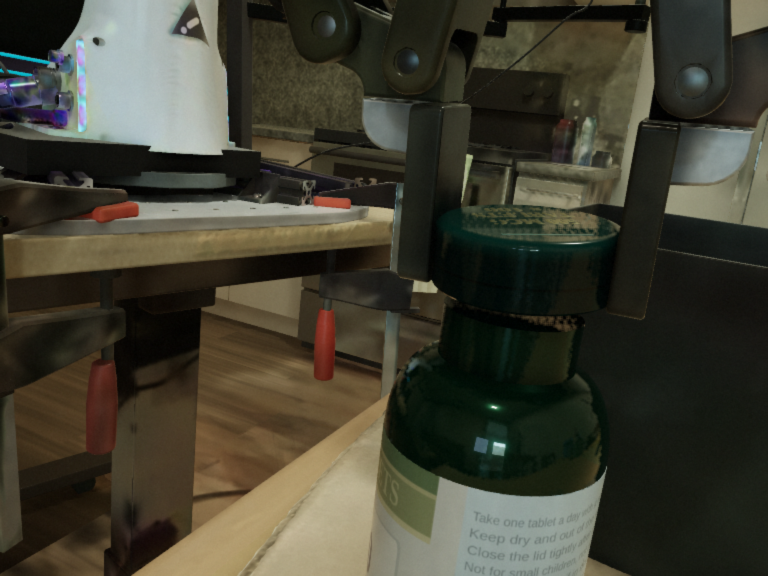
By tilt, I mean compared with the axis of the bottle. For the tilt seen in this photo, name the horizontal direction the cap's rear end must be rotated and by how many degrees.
Right, 4°

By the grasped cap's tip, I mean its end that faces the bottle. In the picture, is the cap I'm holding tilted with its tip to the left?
No

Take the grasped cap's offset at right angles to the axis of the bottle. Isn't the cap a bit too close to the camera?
No

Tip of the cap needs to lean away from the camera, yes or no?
No

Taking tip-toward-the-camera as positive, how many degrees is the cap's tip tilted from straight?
-5 degrees

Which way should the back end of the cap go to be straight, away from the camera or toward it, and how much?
Away from the camera, 5 degrees.

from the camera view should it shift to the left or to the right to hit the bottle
to the left
